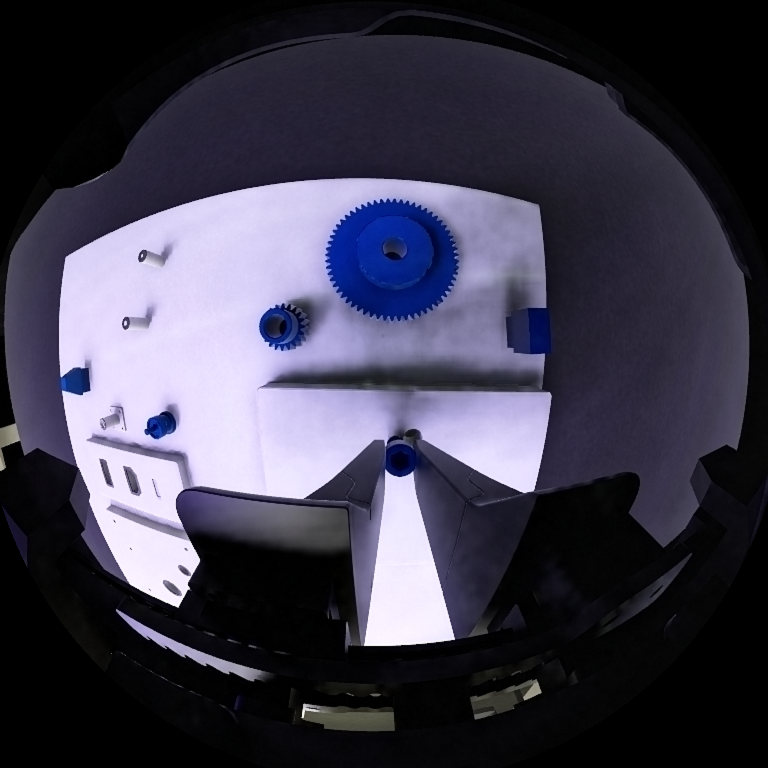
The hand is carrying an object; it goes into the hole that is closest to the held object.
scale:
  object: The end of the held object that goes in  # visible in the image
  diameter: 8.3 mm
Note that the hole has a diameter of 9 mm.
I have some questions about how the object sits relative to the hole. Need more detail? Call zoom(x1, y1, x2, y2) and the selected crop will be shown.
zoom(350, 390, 450, 490)
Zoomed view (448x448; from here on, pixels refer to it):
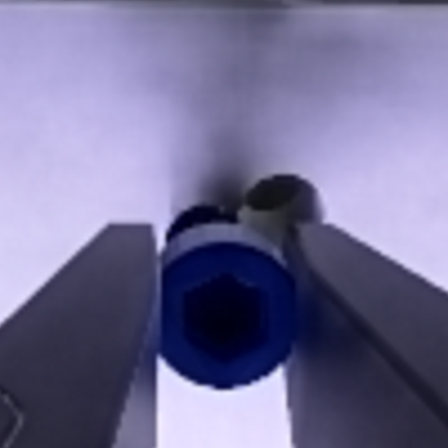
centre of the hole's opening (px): [282, 215]
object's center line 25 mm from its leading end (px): [221, 306]
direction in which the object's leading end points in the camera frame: [-0.01, 0.00, 1.00]
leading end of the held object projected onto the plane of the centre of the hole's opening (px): [203, 236]
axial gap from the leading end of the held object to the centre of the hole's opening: 2 mm
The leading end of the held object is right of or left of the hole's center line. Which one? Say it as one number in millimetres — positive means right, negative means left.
-9
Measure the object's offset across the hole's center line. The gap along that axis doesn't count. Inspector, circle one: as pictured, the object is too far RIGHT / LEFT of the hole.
Left
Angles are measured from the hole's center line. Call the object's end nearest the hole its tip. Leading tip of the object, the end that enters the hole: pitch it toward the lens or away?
Toward the lens
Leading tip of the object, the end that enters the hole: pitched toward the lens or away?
Away
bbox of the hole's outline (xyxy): [240, 175, 324, 254]
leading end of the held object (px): [204, 242]
